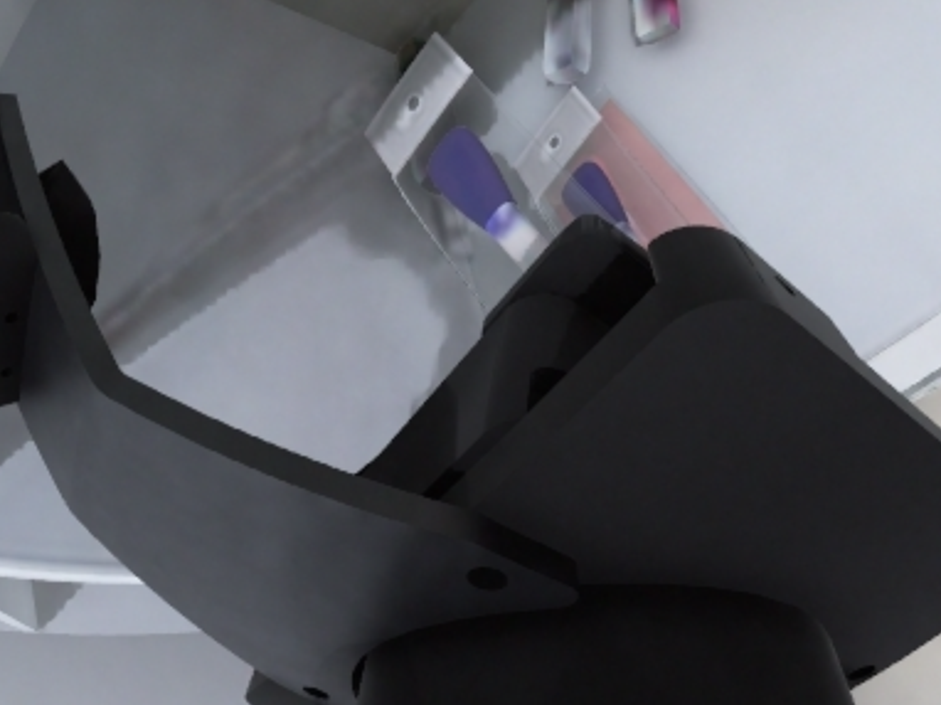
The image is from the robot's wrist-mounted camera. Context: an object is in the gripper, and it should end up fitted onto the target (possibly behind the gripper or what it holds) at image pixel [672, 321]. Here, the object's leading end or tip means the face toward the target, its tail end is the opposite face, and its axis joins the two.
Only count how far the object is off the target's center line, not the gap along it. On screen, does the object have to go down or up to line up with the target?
Down

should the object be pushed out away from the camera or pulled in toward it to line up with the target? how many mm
pulled in toward the camera, 9 mm

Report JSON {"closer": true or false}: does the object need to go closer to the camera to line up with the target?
{"closer": true}

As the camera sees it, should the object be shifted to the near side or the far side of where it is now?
the near side

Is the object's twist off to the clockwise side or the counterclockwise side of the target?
counterclockwise

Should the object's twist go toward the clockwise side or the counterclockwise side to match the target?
clockwise

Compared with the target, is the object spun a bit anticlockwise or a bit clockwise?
anticlockwise

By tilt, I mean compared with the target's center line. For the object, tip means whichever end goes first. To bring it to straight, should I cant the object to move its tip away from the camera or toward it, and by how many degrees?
Tip toward the camera, 15.0°

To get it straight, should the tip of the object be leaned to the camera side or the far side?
Lean it 15.0° to the camera side.

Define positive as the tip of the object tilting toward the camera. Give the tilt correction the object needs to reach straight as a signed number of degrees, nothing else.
15.0

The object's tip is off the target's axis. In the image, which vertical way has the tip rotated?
Up

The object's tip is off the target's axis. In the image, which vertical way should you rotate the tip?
Down

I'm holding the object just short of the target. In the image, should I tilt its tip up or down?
Down
